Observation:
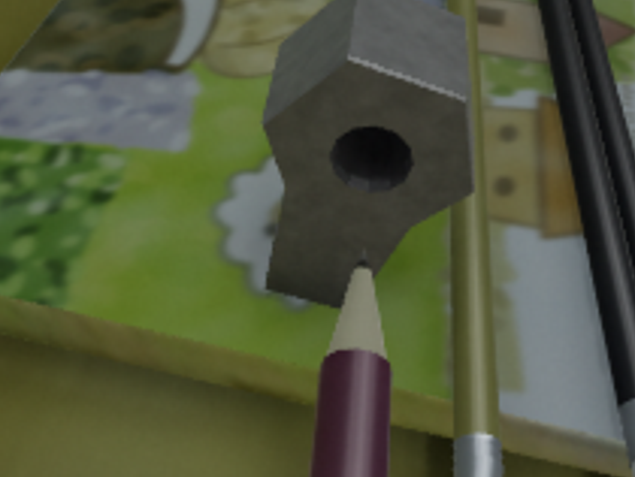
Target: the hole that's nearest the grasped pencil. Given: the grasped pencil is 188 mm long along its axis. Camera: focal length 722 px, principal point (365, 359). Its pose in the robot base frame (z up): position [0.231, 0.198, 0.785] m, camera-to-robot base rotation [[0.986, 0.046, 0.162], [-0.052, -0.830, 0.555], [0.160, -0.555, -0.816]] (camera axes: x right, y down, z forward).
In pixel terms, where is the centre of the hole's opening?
(371, 160)

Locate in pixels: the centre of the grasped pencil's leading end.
(364, 247)

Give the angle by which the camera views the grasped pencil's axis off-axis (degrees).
47

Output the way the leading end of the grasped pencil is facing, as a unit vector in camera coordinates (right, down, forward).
[0.05, -0.83, 0.56]

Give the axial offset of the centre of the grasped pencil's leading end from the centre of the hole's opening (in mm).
19.6

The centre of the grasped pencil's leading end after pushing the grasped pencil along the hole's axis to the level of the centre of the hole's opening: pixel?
(374, 138)

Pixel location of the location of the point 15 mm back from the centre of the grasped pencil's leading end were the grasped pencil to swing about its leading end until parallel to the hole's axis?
(354, 351)

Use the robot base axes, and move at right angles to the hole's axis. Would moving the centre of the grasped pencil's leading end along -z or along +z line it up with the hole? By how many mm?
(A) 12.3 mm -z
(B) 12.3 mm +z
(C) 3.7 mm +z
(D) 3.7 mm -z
D

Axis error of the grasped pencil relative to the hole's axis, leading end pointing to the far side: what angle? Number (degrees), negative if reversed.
-1

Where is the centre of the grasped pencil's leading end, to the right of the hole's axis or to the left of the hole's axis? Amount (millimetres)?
0.2 mm right

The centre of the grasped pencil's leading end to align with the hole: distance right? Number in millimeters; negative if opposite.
-0.2

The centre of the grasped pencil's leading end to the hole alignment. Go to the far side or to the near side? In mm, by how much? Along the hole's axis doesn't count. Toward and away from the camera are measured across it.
3.7 mm to the far side

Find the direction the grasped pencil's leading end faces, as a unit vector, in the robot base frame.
[0.10, 0.99, 0.01]

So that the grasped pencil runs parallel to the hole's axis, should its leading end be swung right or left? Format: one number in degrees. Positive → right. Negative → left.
1

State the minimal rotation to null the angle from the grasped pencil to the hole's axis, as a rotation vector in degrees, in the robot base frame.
[-1, 0, -1]
